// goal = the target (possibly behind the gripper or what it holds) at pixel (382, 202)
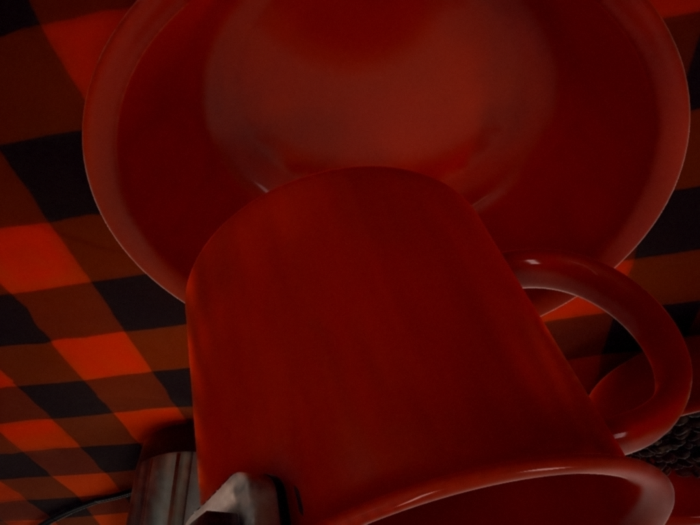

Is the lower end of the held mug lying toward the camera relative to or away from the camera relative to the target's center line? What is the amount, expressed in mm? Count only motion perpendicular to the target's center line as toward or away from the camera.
away, 2.7 mm
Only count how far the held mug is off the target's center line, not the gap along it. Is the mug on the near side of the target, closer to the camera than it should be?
No
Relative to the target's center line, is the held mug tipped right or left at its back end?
right
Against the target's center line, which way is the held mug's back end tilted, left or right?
right
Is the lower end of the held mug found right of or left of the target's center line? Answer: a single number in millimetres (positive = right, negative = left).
-12.5
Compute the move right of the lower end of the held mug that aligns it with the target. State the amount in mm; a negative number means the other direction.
12.5
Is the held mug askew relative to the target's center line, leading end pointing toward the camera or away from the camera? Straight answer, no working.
away
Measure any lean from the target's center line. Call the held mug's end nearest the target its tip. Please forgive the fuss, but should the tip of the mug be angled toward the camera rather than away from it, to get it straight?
Yes
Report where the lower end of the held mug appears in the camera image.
(338, 279)
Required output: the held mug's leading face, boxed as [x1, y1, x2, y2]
[188, 161, 475, 368]
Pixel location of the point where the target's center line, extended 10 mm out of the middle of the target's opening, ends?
(383, 228)
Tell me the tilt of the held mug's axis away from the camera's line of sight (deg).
50°
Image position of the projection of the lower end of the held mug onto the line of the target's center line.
(386, 272)
